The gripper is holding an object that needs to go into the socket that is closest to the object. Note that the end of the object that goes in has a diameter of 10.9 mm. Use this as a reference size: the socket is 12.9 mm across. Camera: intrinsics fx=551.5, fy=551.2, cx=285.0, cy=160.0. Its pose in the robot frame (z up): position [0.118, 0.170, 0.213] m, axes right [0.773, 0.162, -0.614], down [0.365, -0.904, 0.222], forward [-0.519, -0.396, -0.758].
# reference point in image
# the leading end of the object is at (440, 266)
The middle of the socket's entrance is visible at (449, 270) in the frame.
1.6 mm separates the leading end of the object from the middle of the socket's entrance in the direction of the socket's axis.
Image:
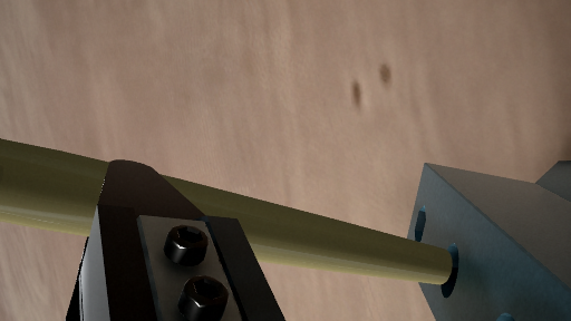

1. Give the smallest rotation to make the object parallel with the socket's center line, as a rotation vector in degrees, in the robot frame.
[6, -17, 9]
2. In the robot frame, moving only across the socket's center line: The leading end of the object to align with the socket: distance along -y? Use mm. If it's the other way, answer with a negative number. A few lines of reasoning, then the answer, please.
Move toward the bottom of the picture ≈ 0.5 mm, along [0.28, -0.86, 0.44]
Move to the far side ≈ -1.9 mm, along [-0.46, -0.52, -0.72]
y: 0.5 × -0.86 + -1.9 × -0.52 = 0.6 mm
So: -0.6
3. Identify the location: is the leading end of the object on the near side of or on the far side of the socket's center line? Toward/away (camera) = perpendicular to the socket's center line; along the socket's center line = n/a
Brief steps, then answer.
Leading end at (440, 266), socket at (449, 270)
Gap along the axis ≈ 1.6 mm
Pushed straight in, it lands at (447, 267)
Its miss has a component of 2.3 px to the far side
Scale that way ≈ 1.25 px/mm
Offset = 2.3 / 1.25 = 1.8 mm
So: Far side
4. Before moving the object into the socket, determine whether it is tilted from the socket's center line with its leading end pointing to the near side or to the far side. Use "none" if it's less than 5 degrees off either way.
Far side
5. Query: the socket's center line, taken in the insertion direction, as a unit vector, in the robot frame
[0.84, 0.00, -0.54]
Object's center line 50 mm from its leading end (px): (241, 227)
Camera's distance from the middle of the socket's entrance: 13.8 cm
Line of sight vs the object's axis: 55 degrees
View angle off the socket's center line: 74 degrees
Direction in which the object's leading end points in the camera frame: [0.92, 0.22, 0.31]
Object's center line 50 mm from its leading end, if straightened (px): (235, 226)
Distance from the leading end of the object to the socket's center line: 1.9 mm
